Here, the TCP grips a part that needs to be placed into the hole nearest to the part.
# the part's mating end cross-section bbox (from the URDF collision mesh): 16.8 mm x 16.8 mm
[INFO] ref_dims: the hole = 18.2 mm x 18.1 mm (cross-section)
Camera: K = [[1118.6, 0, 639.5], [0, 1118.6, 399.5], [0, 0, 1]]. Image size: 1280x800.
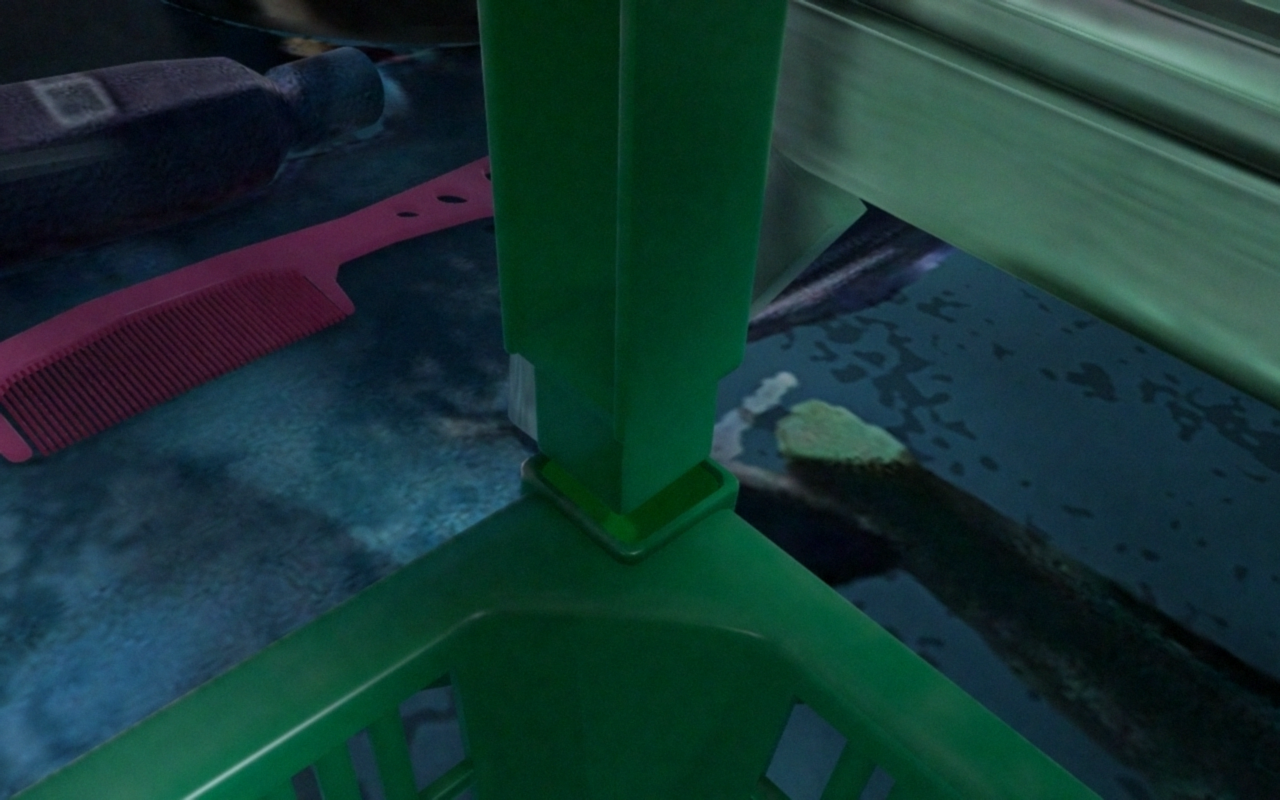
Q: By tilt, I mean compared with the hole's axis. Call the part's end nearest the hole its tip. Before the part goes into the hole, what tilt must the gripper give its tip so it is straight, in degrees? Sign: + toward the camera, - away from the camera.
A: +4.6°

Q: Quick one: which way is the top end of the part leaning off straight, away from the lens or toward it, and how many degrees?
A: Toward the lens, 4.6°

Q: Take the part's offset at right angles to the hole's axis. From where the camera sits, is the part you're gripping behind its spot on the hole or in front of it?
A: Behind

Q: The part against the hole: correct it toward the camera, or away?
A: toward the camera

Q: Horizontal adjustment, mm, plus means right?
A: 1.3 mm

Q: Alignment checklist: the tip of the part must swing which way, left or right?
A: left

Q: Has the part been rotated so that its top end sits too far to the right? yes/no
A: no

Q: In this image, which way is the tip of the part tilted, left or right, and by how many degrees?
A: Right, 4.0 degrees
